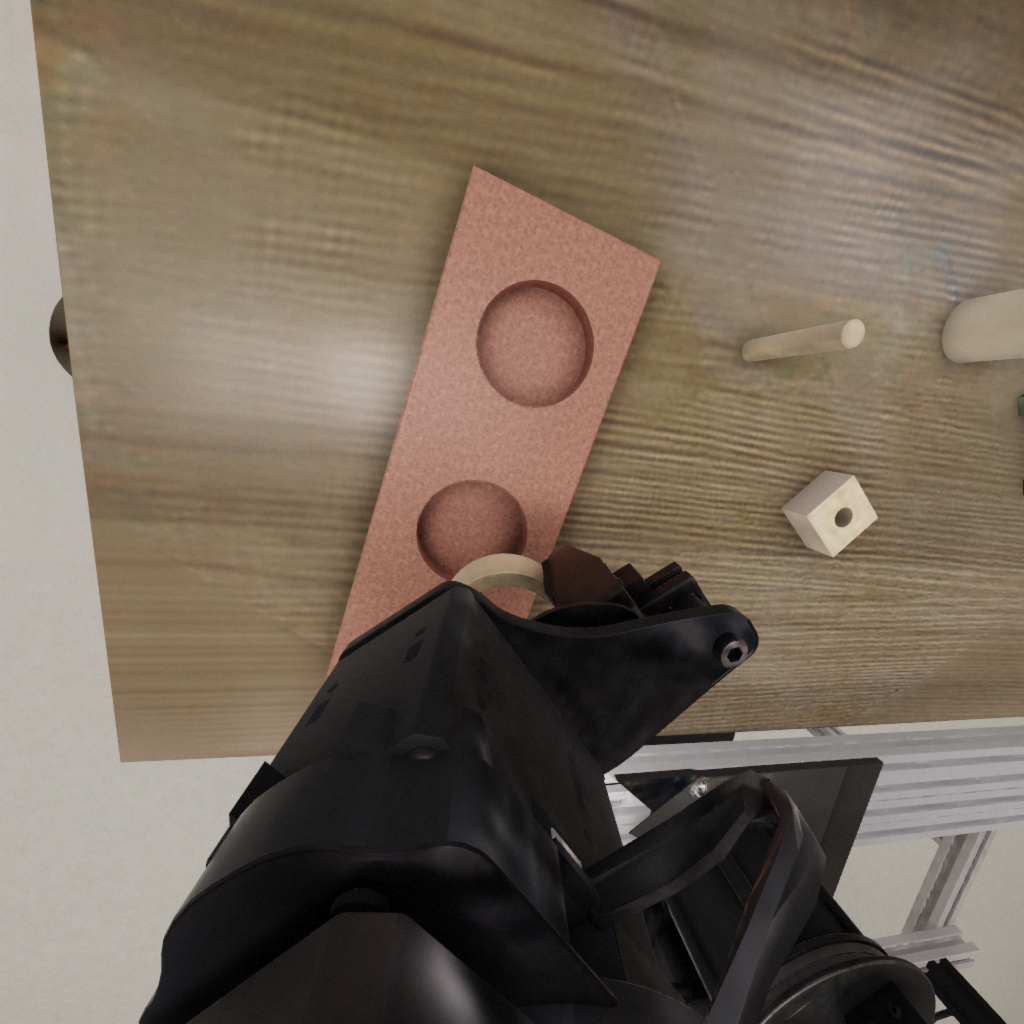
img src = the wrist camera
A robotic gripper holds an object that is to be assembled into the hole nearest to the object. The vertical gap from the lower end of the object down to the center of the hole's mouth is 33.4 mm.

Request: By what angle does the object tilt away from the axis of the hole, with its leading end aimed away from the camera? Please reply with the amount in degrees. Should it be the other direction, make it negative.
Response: -1
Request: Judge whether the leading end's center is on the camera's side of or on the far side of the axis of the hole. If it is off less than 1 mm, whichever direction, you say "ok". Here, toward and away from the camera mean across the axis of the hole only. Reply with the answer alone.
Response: far side
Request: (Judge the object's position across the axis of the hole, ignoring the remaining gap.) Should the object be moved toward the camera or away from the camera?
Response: toward the camera
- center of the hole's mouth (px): (473, 534)
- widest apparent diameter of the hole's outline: 111 px
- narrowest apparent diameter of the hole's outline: 104 px
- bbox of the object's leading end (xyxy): [443, 552, 562, 657]
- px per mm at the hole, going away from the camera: 2.4
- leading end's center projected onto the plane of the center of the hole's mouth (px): (490, 570)
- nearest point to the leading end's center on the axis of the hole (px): (482, 564)
